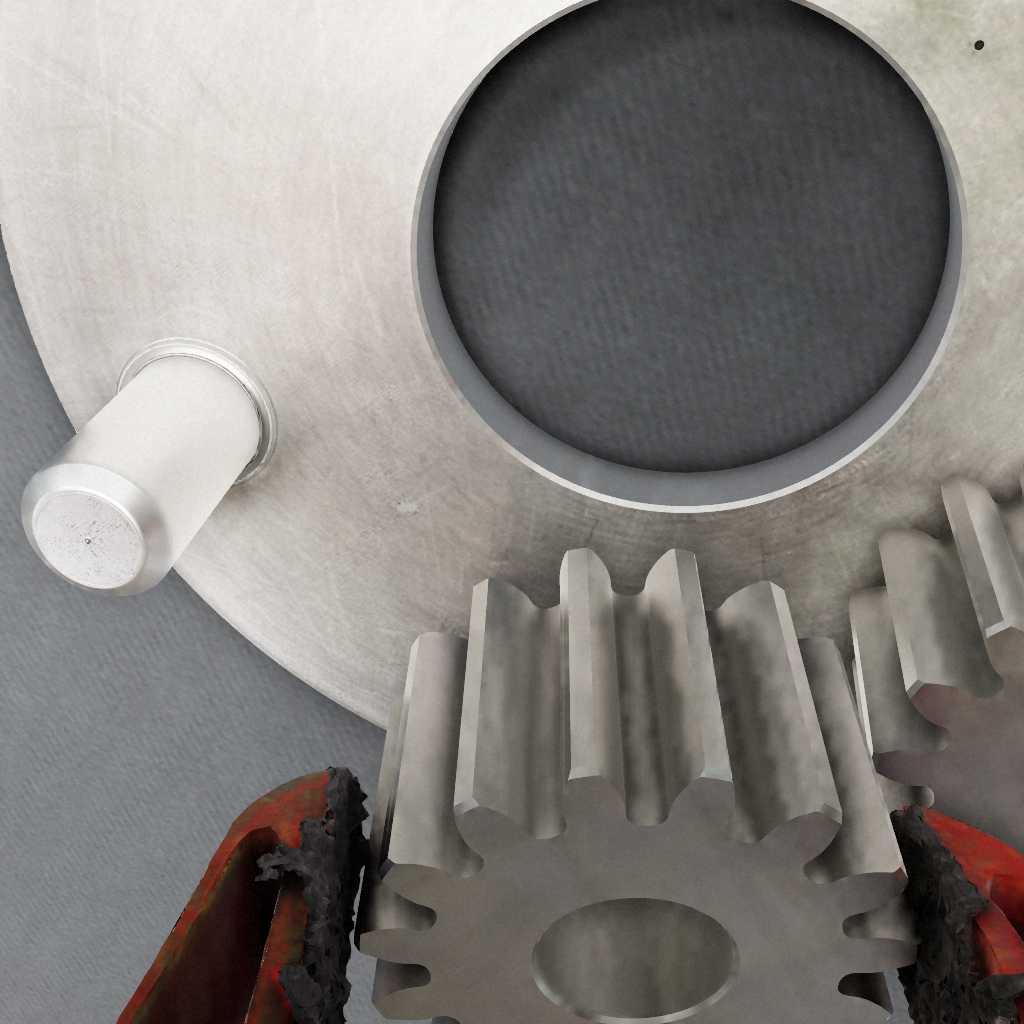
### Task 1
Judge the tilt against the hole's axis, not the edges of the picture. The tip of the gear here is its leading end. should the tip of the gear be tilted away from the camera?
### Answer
yes
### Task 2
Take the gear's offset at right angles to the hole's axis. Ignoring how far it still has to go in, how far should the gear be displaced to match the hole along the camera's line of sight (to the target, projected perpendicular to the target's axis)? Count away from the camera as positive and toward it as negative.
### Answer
-35.5 mm
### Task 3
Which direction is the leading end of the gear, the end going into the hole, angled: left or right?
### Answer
left
